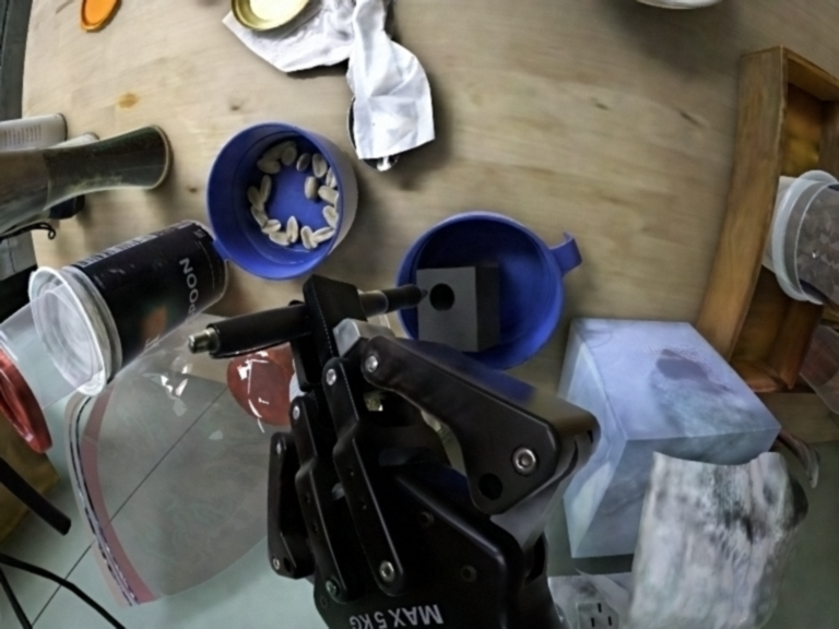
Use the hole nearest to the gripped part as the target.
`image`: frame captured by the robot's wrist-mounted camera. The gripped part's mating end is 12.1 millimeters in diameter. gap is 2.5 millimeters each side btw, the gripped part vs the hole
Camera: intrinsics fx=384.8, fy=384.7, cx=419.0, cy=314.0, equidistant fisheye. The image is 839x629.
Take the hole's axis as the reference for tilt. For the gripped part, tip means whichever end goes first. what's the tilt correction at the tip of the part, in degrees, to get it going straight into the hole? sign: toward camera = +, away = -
+3.0°
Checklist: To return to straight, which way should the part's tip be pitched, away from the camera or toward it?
The tip should be pitched 3.0° toward the camera.
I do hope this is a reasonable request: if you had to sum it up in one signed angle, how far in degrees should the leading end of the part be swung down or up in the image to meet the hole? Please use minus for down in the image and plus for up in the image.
-3.6°
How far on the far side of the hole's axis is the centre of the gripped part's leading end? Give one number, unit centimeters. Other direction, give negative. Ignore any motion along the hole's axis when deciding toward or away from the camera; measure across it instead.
-0.06
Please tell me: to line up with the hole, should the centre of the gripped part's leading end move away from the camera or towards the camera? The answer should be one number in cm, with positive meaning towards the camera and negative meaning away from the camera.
-0.06
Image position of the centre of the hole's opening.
[441, 297]
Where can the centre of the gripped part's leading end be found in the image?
[426, 292]
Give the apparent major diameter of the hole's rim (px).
29 px
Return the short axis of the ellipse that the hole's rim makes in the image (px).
25 px
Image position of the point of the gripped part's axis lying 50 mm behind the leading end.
[372, 304]
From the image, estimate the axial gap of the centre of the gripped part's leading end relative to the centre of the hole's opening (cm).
1.82 cm
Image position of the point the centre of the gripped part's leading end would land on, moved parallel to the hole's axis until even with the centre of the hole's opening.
[442, 291]
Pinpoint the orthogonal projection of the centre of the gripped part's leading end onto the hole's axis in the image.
[425, 299]
